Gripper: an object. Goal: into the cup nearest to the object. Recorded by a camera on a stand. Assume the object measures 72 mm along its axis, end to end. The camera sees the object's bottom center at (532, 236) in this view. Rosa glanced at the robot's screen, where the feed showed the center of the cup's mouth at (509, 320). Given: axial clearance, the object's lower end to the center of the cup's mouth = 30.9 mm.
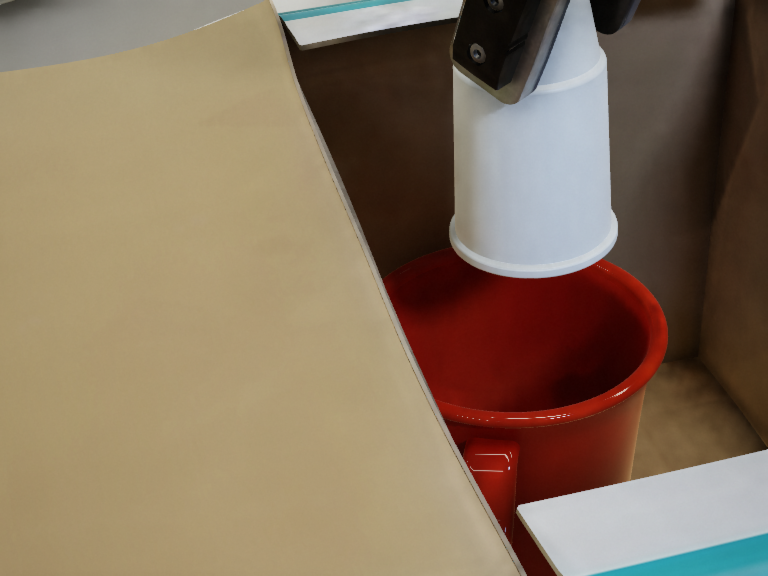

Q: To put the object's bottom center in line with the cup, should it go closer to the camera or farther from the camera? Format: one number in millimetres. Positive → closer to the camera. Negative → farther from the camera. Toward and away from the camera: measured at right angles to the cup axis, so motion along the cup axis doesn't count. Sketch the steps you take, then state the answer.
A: Bottom at (532, 236), cup at (509, 320)
Gap along the axis ≈ 30.9 mm
Pushed straight in, it lands at (531, 327)
Its miss has a component of 7.1 px closer to the camera
Scale that way ≈ 2.01 px/mm
Offset = 7.1 / 2.01 = 3.5 mm
Answer: -3.5
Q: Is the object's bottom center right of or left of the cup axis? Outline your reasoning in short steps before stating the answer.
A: Bottom at (532, 236), cup at (509, 320)
Gap along the axis ≈ 30.9 mm
Pushed straight in, it lands at (531, 327)
Its miss has a component of 22.0 px right
Scale that way ≈ 3.49 px/mm
Offset = 22.0 / 3.49 = 6.3 mm
Answer: right
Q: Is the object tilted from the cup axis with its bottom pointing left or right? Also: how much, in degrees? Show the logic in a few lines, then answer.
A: Bottom at (532, 236)
30 mm back along its center line: (531, 138)
If it were straight, that would be at (534, 137)
The difference has a component of 3.9 px left
At about 3.87 px/mm, that's 3.9 / 3.87 = 1.0 mm
Its top leans asin(1.0 / 30) = 2° that way, so its bottom points right
Answer: 2° right
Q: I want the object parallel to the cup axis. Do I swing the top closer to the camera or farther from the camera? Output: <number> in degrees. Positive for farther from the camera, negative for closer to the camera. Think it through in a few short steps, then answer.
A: If it were straight, the object would be seen about 59° from end-on
It's seen about 58° from end-on
Its top leans 59 - 58 = 1° closer to the camera, so its bottom points farther from the camera
Answer: 1
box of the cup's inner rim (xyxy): [367, 246, 653, 409]
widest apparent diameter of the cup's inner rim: 285 px
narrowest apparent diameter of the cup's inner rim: 163 px
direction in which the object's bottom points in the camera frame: [0.08, 0.83, 0.56]
